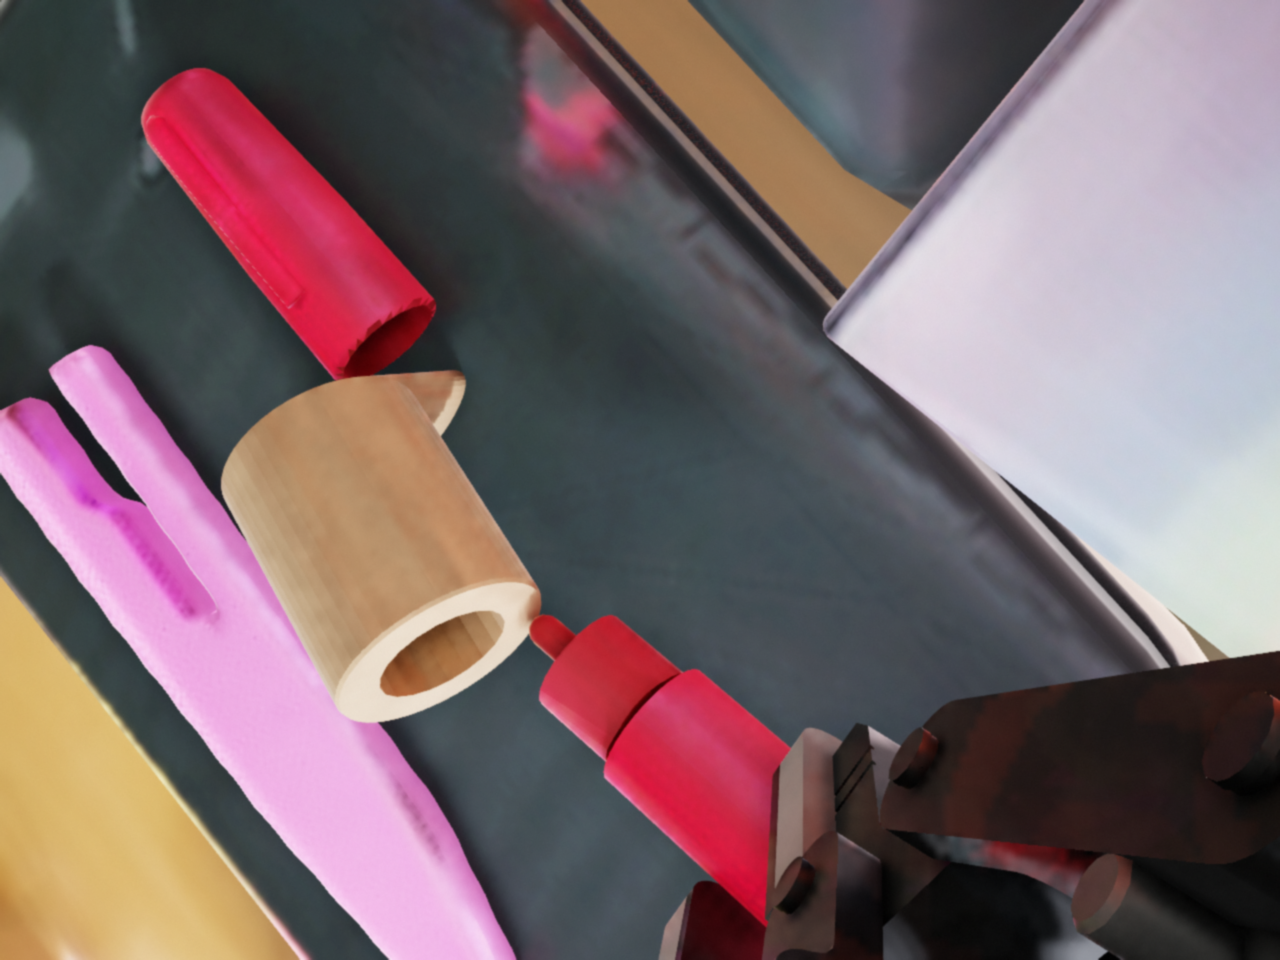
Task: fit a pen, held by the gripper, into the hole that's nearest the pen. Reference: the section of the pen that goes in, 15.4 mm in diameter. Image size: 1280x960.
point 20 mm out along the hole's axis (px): [518, 780]
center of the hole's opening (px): [443, 654]

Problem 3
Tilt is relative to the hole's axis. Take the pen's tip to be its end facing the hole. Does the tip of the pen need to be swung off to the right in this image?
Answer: Yes.

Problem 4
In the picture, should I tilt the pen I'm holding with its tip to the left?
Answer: No
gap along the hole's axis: 0.6 mm
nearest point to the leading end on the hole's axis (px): [445, 657]
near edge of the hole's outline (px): [426, 631]

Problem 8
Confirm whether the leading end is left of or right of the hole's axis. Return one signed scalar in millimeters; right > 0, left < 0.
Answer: 12.5

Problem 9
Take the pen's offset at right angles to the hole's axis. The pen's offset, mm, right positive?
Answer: 12.5 mm
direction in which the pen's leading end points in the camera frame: [-0.72, -0.57, 0.39]
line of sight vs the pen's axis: 67.3 degrees

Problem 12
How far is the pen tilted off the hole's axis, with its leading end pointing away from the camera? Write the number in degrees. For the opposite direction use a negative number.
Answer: 2.0

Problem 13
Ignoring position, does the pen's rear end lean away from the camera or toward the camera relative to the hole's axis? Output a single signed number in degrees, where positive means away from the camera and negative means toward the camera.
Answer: -2.0

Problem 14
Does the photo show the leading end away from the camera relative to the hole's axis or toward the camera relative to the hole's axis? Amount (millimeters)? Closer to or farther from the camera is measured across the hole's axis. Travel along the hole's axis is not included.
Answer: 5.3 mm away

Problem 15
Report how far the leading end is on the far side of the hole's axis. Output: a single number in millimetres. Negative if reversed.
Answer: 5.3
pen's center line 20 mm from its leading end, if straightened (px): [610, 741]
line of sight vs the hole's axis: 67.2 degrees
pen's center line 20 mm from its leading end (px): [639, 714]
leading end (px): [533, 620]
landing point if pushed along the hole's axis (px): [531, 617]
